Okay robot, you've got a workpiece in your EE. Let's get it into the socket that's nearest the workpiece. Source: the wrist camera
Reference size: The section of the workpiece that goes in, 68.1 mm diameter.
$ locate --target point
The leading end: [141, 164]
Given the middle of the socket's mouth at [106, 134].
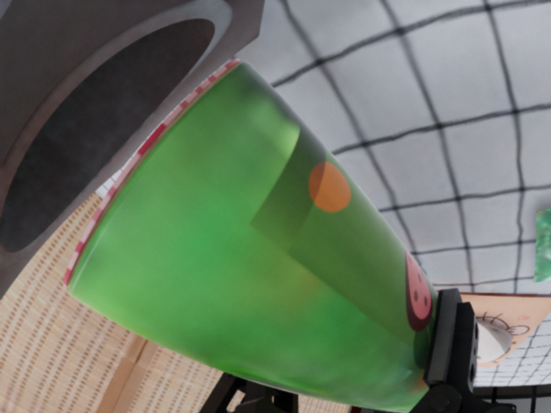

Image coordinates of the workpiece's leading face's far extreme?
[143, 168]

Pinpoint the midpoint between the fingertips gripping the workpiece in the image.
[375, 306]

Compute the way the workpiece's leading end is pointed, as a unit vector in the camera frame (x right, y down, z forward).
[-0.62, -0.56, -0.55]

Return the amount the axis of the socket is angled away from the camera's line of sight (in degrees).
77

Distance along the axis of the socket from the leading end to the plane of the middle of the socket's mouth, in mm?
12 mm

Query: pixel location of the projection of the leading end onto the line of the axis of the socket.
[138, 167]

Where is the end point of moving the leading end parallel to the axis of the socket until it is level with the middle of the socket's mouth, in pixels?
[109, 132]

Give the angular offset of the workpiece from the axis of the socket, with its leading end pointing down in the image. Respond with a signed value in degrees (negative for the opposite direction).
4

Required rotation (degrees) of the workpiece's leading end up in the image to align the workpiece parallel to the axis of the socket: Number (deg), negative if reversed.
4

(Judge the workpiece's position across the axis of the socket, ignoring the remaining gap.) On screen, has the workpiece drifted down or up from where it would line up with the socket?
Up
